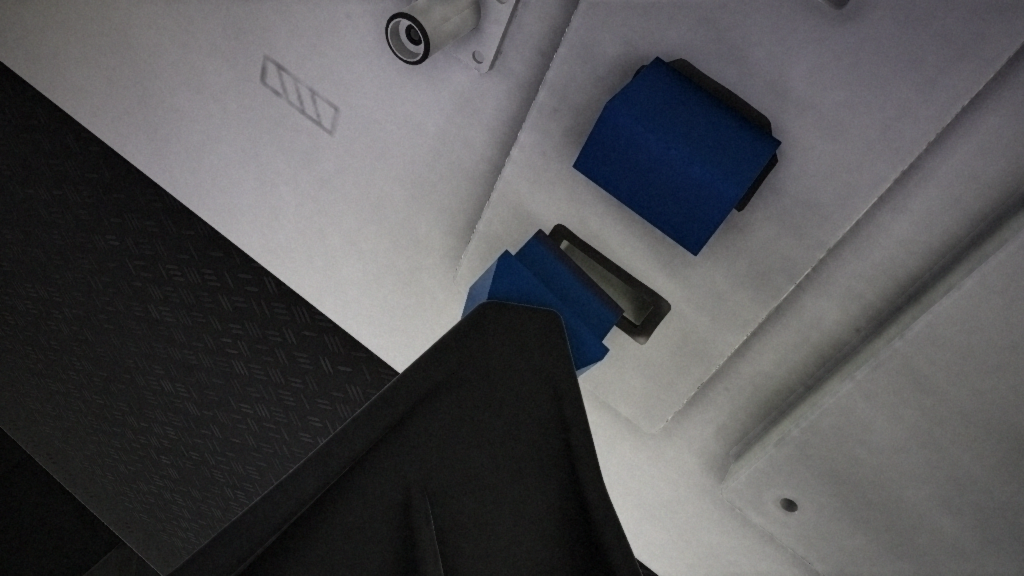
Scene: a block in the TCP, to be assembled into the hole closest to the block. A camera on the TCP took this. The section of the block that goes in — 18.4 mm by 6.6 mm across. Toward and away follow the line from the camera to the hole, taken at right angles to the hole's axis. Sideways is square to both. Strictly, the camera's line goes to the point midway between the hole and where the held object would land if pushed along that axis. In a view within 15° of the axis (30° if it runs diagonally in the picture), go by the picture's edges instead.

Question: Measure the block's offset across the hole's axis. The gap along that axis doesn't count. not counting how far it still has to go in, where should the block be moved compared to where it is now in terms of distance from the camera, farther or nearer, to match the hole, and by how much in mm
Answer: farther, 10.0 mm
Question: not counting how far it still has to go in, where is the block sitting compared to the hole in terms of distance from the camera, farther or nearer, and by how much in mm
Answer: nearer, 10.0 mm
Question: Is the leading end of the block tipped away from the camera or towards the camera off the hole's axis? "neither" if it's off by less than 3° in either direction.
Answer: neither
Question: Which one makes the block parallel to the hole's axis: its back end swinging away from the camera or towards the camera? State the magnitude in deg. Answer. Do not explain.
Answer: away, 1°
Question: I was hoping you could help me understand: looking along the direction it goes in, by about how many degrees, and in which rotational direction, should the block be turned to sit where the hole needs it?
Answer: 12° counterclockwise
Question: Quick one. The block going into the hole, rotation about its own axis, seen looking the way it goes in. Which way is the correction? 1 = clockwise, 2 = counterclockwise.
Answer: 2
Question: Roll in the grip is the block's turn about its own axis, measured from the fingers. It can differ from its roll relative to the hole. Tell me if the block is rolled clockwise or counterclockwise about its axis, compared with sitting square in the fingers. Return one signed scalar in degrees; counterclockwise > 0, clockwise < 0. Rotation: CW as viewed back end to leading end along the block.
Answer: -6
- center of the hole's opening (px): [600, 284]
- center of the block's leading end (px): [571, 279]
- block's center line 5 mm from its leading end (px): [556, 297]
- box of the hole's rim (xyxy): [548, 238, 654, 329]
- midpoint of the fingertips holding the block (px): [500, 328]
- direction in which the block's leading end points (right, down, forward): [0.51, -0.55, 0.67]
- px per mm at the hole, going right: 5.7
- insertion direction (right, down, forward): [0.52, -0.55, 0.66]
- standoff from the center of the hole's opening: 13.3 mm
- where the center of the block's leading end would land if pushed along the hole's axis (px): [609, 236]
